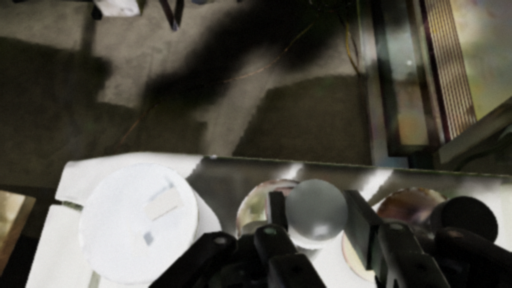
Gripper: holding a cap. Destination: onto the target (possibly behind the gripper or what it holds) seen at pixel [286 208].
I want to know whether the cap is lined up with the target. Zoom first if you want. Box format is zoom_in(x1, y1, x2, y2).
zoom_in(250, 118, 420, 288)
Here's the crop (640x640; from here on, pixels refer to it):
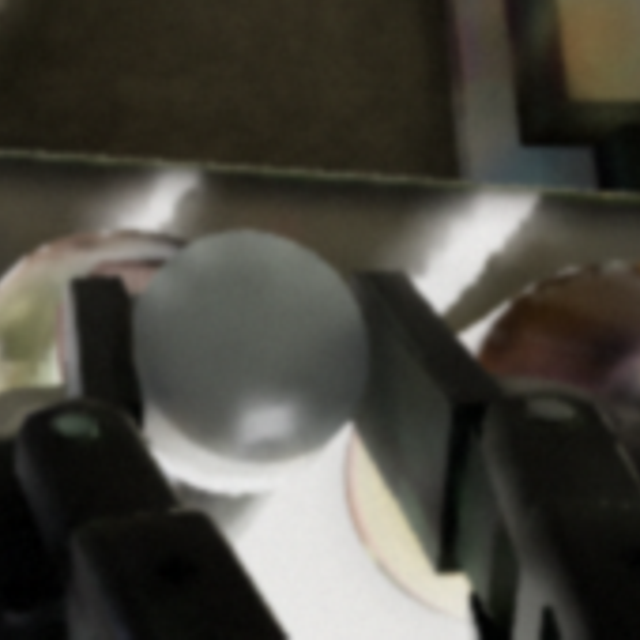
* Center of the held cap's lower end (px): (228, 378)
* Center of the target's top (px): (138, 338)
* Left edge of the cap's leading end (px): (117, 378)
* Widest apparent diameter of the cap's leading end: 230 px
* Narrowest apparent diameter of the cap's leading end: 213 px
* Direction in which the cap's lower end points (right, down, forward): [-0.02, 0.43, 0.90]
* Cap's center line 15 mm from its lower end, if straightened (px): (243, 360)
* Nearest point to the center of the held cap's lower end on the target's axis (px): (141, 329)
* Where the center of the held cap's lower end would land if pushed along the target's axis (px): (222, 386)
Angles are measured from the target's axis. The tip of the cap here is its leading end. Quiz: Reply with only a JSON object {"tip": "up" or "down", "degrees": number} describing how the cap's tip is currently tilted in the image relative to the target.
{"tip": "down", "degrees": 4}
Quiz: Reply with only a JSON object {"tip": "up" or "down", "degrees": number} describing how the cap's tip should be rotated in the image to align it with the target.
{"tip": "up", "degrees": 4}
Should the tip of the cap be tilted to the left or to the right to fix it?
The tip should be tilted to the right.
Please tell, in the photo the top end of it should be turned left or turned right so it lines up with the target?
left
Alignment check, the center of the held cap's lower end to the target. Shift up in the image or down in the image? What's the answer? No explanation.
Up
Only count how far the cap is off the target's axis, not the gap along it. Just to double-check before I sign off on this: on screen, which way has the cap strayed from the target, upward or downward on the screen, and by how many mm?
Downward, 6.9 mm
